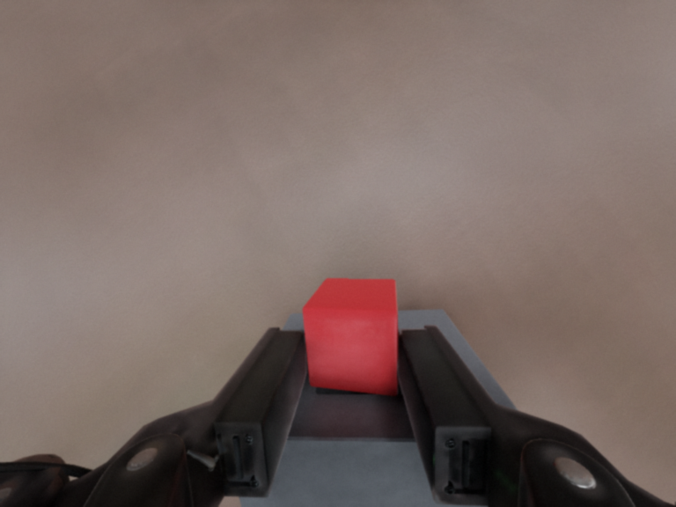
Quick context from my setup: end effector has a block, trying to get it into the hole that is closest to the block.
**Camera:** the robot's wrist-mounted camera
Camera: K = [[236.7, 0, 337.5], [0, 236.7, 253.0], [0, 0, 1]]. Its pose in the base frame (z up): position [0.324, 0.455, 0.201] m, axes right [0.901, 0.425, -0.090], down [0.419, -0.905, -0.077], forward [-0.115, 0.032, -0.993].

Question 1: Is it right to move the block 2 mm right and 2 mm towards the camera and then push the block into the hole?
Not yet. That move goes the wrong way. Tilt the block's tail end 2° towards the camera, pivoting on its leading end. Roll it 8° counterclockwise, as seen from its tail end. Shift the block 2 mm right and 2 mm away from the camera. Then push it straight in.
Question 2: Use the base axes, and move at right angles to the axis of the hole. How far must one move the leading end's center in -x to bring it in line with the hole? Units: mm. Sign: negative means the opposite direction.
-1
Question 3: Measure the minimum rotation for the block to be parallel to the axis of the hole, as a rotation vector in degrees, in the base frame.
[2, 1, 0]
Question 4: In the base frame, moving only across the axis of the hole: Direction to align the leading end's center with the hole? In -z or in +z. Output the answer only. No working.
-z
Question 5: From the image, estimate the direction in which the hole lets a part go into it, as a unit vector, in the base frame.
[0.44, -0.84, -0.33]
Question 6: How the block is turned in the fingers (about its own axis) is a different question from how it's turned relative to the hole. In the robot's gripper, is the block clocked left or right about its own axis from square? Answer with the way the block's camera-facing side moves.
Left
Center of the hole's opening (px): (361, 360)
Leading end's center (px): (357, 363)
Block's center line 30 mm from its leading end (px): (354, 301)
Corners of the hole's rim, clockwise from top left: (326, 337), (395, 336), (411, 394), (315, 394)
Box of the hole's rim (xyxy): [315, 336, 411, 394]
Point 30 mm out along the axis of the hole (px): (358, 302)
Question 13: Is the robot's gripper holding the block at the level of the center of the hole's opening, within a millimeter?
Yes
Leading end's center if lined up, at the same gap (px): (361, 359)
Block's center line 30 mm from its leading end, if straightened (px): (354, 302)
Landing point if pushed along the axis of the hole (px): (357, 364)
